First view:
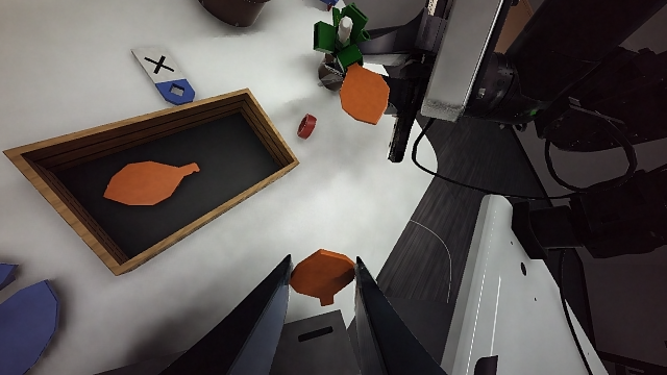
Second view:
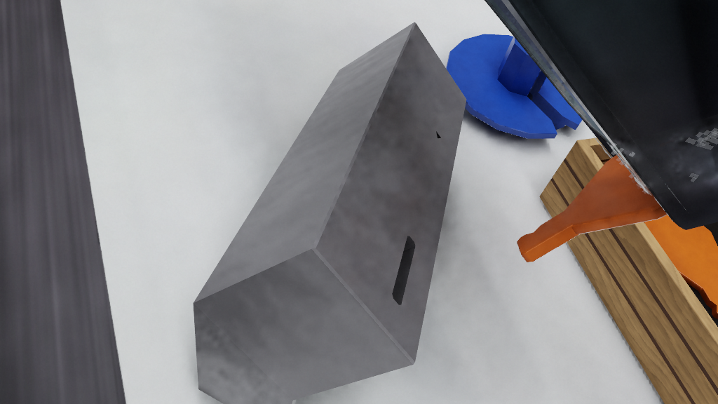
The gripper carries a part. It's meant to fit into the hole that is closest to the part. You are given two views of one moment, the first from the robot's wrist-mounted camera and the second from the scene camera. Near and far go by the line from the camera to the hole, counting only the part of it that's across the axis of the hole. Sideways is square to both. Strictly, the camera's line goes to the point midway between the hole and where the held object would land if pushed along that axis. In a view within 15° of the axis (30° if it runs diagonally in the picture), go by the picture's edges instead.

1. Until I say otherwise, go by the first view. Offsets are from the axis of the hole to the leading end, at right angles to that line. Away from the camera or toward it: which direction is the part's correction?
Toward the camera.
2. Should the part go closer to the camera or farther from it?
Closer
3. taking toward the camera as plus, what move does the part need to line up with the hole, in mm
+6.2 mm
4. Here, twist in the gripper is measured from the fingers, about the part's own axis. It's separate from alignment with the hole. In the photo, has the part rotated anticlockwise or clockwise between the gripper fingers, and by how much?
It has rotated 12° anticlockwise between the fingers.
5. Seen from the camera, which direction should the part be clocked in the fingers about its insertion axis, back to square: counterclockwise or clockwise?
clockwise
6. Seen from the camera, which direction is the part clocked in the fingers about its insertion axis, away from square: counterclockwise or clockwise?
counterclockwise
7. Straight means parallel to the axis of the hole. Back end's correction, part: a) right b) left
a
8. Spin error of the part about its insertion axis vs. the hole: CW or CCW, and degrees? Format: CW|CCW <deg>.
CW 7
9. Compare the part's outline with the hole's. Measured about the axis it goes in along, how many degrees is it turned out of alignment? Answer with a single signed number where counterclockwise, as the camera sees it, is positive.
-7 degrees
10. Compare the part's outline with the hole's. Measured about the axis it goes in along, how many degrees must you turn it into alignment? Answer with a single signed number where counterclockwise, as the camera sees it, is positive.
+7 degrees
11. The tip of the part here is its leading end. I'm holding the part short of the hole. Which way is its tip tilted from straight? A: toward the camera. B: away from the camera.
B
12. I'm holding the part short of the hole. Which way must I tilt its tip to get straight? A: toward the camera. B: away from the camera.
A
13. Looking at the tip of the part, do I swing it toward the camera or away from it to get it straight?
Toward
